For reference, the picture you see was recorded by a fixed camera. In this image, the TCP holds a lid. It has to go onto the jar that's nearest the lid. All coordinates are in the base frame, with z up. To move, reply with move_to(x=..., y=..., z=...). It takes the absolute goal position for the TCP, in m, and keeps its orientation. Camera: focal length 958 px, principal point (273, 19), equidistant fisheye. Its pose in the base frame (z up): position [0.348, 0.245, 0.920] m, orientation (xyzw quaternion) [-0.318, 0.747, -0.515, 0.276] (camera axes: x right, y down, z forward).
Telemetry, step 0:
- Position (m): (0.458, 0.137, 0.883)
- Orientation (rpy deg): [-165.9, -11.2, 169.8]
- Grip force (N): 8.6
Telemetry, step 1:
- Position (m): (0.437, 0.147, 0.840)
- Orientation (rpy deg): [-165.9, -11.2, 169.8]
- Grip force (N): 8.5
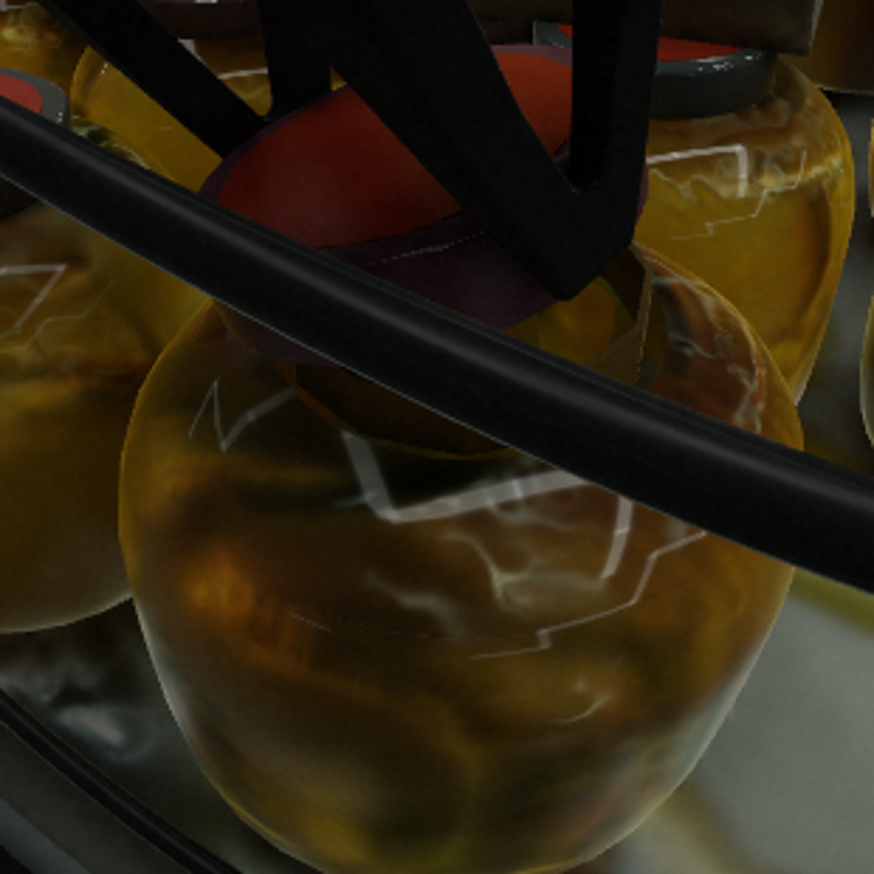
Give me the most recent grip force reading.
8.5 N

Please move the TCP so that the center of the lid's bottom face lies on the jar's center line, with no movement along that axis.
move_to(x=0.432, y=0.142, z=0.840)
